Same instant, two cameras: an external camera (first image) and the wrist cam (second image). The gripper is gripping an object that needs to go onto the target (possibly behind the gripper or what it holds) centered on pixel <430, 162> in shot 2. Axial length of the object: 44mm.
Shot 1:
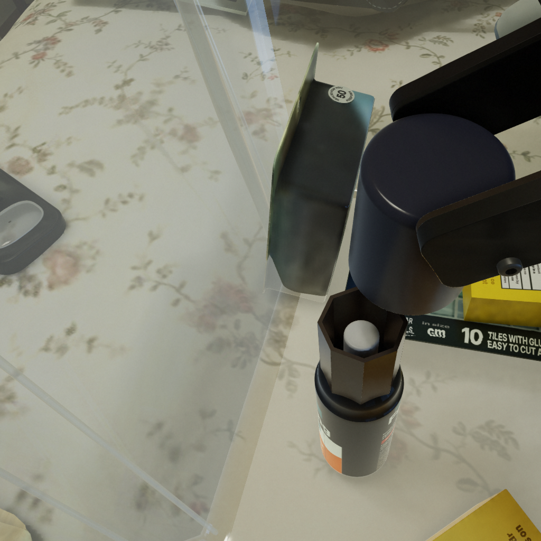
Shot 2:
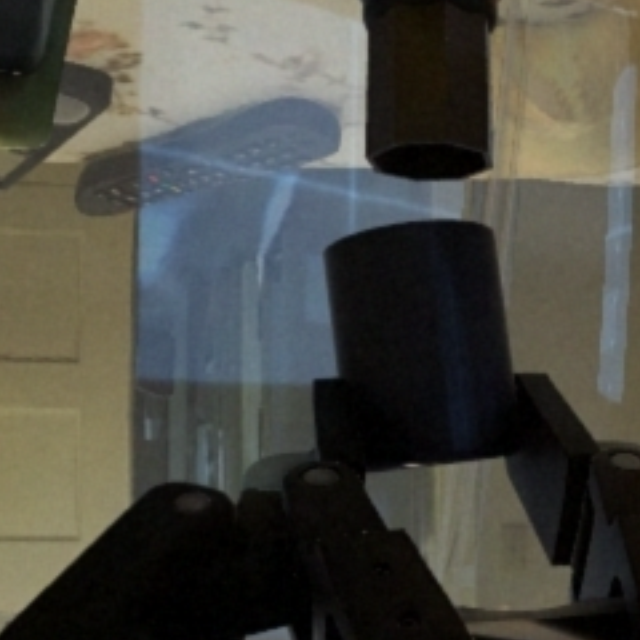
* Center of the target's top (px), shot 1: [362, 321]
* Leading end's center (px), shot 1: [407, 262]
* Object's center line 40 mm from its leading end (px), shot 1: [434, 175]
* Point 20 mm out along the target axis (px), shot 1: [364, 287]
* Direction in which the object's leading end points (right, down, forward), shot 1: [0.07, 0.48, 0.88]
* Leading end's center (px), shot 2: [408, 244]
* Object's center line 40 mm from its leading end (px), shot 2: [434, 444]
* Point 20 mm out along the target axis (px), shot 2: [430, 250]
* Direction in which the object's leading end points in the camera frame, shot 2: [-0.12, -0.99, 0.08]
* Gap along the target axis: 22 mm
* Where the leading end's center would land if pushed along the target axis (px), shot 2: [409, 140]
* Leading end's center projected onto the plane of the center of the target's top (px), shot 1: [400, 302]
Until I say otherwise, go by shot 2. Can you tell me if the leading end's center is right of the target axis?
No
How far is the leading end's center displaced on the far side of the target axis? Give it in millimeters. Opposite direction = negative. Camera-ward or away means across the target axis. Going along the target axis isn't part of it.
-14
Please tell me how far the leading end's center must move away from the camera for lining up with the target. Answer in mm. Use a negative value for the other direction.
14
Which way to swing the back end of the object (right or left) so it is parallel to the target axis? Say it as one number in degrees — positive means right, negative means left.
-8
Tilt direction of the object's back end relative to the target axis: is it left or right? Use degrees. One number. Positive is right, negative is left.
8
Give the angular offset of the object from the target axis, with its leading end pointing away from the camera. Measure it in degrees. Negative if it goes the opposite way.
1
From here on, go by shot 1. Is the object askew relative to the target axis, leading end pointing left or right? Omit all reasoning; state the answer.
Left
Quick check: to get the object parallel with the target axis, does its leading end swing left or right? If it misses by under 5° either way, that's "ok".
ok
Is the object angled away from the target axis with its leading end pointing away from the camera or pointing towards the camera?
Away
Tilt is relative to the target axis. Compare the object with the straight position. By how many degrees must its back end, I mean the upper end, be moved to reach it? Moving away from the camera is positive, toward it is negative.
+7°
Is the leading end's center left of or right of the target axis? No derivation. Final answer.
Right
